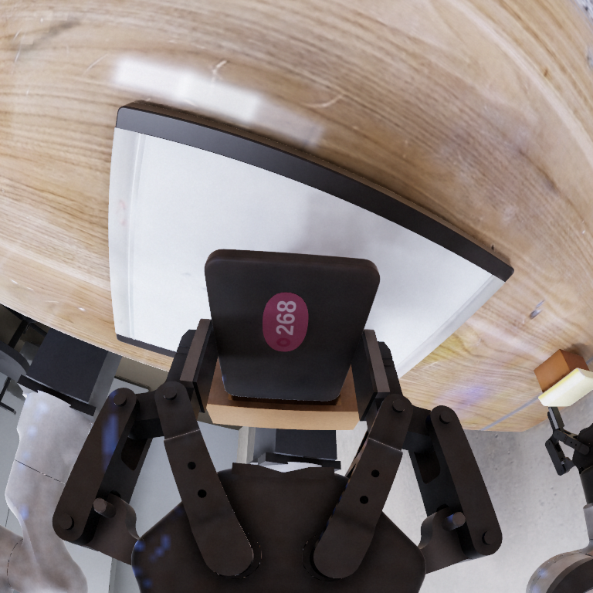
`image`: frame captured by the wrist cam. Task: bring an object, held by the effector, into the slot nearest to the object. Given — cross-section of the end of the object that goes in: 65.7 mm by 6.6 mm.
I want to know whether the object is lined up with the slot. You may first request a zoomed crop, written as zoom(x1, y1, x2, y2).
zoom(170, 240, 380, 450)
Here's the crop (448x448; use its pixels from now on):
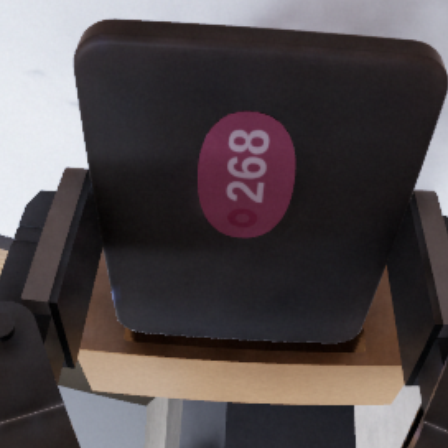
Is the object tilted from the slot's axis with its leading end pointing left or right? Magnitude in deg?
0°
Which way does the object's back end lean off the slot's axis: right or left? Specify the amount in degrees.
0°
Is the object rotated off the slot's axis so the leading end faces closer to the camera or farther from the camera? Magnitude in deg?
Closer, 3°
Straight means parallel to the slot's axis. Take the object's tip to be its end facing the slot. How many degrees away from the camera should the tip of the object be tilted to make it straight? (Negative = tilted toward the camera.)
3°
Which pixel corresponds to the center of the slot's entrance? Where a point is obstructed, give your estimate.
[245, 336]
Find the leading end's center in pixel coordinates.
[238, 330]
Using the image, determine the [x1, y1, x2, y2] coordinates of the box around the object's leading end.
[129, 313, 347, 344]
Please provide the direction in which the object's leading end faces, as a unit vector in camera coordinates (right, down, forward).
[-0.08, 0.74, 0.67]
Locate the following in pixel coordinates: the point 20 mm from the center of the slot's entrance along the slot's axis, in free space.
[248, 302]
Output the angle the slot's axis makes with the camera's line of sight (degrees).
26°
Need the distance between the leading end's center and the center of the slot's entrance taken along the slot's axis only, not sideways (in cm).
0.20 cm
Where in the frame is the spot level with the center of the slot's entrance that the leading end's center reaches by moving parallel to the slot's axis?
[238, 334]
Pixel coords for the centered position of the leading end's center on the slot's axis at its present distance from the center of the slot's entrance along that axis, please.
[245, 333]
